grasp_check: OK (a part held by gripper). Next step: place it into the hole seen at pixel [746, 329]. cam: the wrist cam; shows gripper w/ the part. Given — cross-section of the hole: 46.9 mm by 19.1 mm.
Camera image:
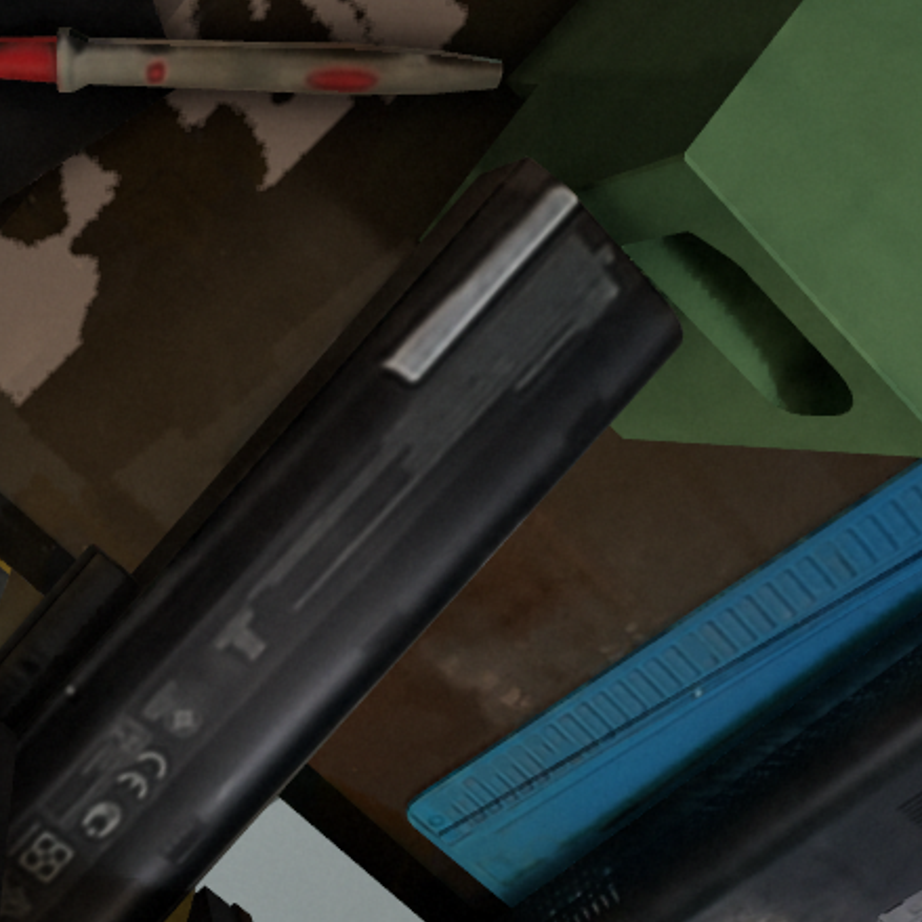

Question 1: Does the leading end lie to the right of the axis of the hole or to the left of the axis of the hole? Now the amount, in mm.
left, 27.6 mm
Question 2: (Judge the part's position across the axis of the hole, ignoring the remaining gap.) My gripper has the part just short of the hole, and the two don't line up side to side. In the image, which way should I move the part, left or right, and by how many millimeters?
Right, 27.6 mm
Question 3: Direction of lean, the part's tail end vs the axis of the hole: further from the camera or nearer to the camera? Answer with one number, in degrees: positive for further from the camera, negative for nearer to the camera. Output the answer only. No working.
+0.6
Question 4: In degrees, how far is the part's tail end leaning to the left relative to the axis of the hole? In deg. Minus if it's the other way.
+3.8
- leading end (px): (592, 256)
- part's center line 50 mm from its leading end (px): (400, 473)
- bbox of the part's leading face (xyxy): [483, 153, 686, 346]
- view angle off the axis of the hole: 62.2°
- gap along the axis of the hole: 3.6 mm
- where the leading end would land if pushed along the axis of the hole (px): (605, 239)
